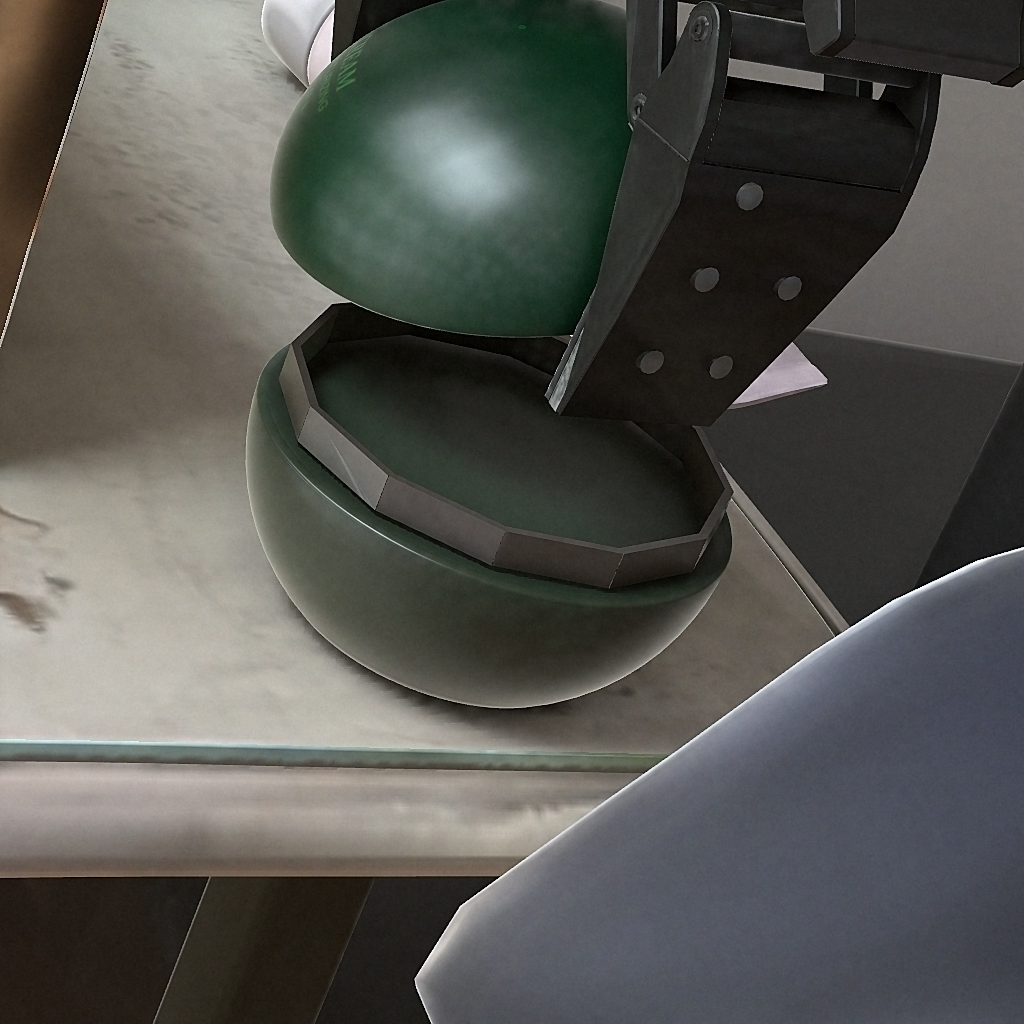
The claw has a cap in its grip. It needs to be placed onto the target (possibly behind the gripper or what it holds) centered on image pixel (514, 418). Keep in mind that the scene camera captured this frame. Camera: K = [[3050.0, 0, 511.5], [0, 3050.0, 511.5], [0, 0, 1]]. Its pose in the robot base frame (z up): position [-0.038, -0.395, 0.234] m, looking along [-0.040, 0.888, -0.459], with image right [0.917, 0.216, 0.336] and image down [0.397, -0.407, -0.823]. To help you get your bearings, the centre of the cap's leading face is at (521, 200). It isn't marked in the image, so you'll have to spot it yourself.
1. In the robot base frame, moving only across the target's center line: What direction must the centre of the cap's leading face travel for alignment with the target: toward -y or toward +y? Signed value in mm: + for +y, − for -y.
-17.0

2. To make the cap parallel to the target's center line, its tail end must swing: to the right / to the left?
Right

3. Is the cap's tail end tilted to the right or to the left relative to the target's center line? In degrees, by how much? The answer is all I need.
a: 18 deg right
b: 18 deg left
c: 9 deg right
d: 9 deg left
b

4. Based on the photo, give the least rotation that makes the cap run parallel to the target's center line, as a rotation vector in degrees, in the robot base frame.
[-13, 17, 0]

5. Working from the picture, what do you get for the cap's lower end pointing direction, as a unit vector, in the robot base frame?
[0.29, 0.22, -0.93]

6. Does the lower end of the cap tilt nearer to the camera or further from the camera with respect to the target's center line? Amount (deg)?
Further, 12 deg

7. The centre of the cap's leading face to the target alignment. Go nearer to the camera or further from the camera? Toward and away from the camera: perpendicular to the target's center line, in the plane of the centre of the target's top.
Nearer

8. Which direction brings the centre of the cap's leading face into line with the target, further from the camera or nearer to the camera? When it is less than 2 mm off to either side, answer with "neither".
Nearer
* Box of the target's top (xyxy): [291, 297, 731, 551]
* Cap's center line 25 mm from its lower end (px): (522, 53)
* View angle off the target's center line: 64 deg
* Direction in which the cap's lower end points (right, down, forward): [0.00, 0.79, 0.61]
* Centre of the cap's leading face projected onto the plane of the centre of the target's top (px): (465, 345)
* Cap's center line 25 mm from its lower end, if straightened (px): (579, 52)
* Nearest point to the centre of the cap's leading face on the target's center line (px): (574, 270)
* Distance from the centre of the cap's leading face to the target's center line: 21.0 mm
